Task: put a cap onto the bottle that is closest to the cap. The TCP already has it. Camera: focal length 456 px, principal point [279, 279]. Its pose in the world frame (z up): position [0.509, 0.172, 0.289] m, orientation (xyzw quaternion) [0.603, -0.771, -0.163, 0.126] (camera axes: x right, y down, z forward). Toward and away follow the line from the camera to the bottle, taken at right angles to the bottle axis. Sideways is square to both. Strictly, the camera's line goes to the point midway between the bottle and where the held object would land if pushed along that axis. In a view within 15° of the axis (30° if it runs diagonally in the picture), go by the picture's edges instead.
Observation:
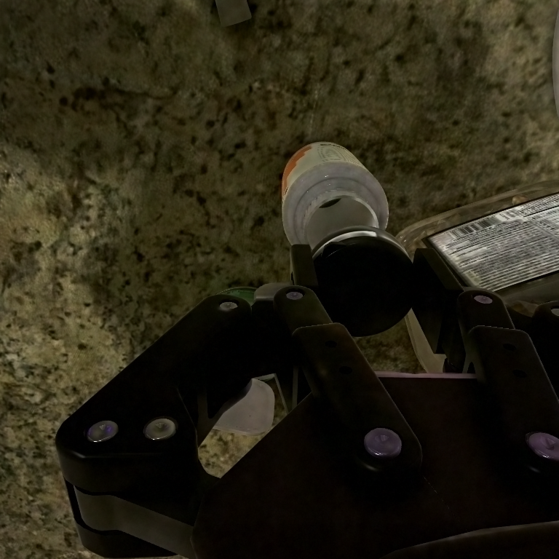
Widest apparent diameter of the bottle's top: 76 px
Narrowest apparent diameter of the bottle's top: 70 px
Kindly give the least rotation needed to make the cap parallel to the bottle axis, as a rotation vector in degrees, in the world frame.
[2, 4, 0]
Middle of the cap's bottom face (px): [356, 274]
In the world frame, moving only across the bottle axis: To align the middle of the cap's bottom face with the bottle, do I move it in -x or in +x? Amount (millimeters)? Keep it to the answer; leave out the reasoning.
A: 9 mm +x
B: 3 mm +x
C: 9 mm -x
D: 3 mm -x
A
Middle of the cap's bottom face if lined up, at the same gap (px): [349, 252]
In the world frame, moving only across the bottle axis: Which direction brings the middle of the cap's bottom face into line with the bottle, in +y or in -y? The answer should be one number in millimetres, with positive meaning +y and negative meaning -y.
1
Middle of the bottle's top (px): [341, 232]
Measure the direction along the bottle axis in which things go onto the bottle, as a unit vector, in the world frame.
[0.00, 0.00, -1.00]
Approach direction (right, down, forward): [0.00, -0.40, 0.92]
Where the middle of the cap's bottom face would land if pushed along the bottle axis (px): [347, 251]
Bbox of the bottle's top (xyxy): [304, 195, 379, 266]
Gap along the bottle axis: 25 mm
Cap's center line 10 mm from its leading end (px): [360, 286]
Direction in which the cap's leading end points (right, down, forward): [0.02, -0.47, 0.88]
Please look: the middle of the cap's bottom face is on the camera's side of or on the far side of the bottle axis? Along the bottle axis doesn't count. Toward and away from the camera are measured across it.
Far side
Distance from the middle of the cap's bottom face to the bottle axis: 9 mm
